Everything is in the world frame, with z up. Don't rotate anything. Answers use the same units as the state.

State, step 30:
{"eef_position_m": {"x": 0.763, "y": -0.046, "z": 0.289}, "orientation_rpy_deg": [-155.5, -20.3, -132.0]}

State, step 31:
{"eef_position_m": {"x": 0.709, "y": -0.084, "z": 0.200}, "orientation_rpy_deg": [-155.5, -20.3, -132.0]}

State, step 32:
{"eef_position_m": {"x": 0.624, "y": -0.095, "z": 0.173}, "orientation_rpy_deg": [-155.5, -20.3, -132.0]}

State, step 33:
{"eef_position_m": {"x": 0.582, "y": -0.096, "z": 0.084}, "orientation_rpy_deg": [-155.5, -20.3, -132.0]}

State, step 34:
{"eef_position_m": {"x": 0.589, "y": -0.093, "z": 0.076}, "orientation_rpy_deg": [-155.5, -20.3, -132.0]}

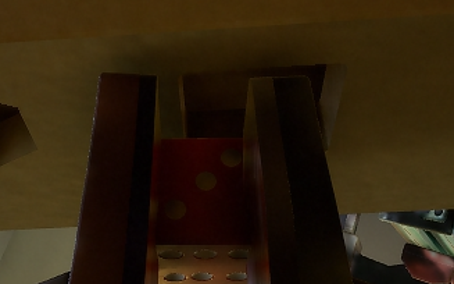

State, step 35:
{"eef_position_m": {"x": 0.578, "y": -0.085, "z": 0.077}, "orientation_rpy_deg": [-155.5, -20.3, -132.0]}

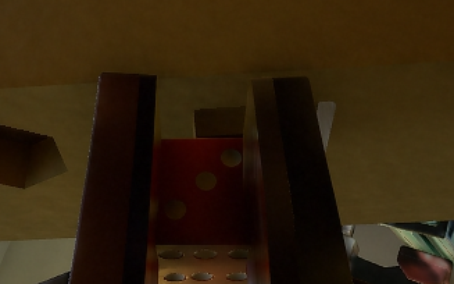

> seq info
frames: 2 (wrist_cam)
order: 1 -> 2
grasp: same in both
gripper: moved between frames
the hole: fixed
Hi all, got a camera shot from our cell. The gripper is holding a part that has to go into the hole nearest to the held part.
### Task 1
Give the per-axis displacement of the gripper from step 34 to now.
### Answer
{"x": -0.011, "y": 0.008, "z": 0.001}
